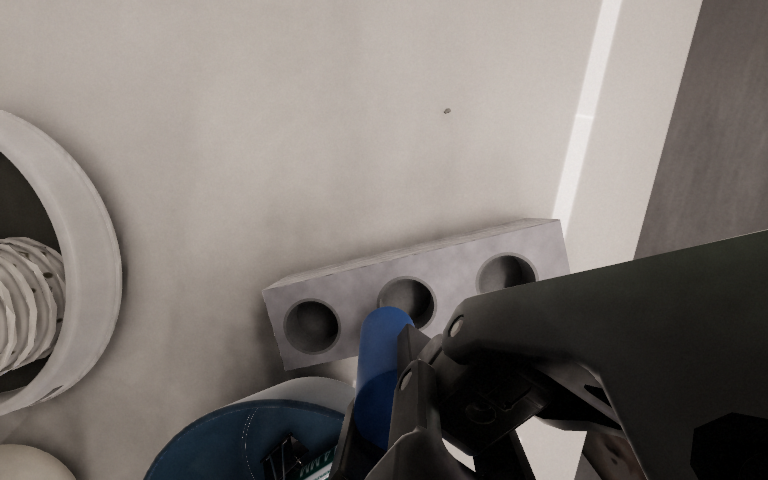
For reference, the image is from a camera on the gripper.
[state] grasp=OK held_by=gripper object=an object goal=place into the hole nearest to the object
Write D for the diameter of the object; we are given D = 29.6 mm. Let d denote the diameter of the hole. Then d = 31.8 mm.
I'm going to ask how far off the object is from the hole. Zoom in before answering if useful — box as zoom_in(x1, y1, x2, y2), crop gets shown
zoom_in(260, 230, 450, 420)
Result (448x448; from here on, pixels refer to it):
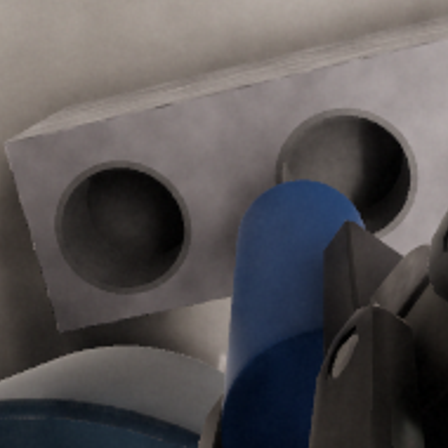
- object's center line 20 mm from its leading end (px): [307, 284]
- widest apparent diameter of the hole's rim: 128 px
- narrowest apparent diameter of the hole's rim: 123 px
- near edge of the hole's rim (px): [347, 115]
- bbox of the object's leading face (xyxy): [237, 178, 364, 301]
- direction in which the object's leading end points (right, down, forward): [-0.05, -0.10, 0.99]
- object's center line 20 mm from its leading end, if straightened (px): [297, 284]
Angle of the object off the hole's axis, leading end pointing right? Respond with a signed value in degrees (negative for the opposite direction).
-6
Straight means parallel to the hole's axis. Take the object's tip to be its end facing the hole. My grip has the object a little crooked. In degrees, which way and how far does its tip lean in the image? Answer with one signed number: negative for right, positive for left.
6°
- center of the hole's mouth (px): [346, 178]
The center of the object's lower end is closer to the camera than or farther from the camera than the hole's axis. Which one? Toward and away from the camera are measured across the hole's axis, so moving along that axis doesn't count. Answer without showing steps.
farther
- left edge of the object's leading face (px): [237, 241]
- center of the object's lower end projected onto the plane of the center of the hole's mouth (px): [303, 218]
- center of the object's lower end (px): [301, 241]
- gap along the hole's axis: 12.9 mm
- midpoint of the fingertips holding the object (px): [328, 351]
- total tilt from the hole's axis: 6°
